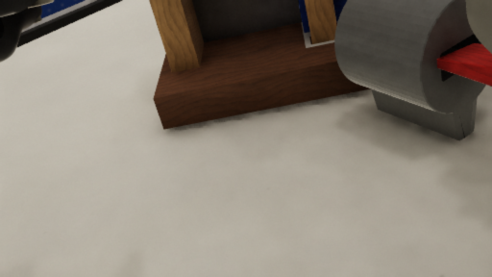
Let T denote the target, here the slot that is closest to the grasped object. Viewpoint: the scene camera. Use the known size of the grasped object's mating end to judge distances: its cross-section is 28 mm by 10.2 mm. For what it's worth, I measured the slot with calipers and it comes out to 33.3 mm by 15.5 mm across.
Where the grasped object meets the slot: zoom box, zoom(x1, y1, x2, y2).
zoom(372, 0, 492, 120)
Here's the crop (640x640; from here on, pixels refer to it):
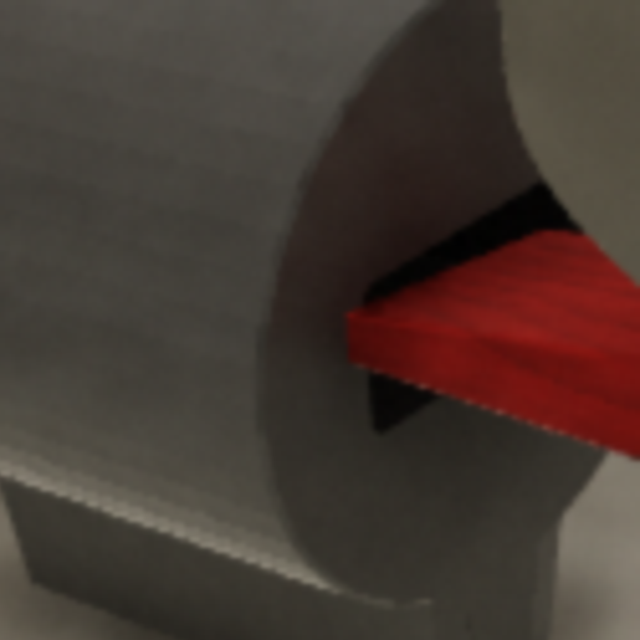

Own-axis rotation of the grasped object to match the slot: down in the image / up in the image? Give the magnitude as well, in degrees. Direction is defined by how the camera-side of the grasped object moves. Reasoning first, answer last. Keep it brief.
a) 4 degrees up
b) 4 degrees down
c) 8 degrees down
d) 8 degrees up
Across its leading end, its midline runs from (443, 321) to (443, 266)
Matched to the slot, that would run from (445, 320) to (441, 268)
So it's rolled about 8° up in the image
So: c

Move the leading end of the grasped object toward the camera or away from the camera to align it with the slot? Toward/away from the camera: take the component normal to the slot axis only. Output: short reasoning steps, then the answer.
Leading end at (443, 294), slot at (486, 291)
Gap along the axis ≈ 0.6 mm
Pushed straight in, it lands at (438, 293)
Its miss has a component of 45.5 px toward the camera
Scale that way ≈ 6.44 px/mm
Offset = 45.5 / 6.44 = 7.1 mm
So: away

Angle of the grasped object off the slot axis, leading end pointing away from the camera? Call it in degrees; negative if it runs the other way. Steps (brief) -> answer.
If it were straight, the grasped object would be seen about 55° from end-on
It's seen about 54° from end-on
Its tail end leans 55 - 54 = 1° toward the camera, so its leading end points away from the camera
So: +1
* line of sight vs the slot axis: 55 degrees
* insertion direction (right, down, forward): [-0.57, -0.31, 0.76]
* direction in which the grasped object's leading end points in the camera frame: [-0.56, -0.29, 0.78]
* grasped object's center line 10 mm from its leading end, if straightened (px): (534, 318)
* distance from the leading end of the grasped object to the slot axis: 7.2 mm
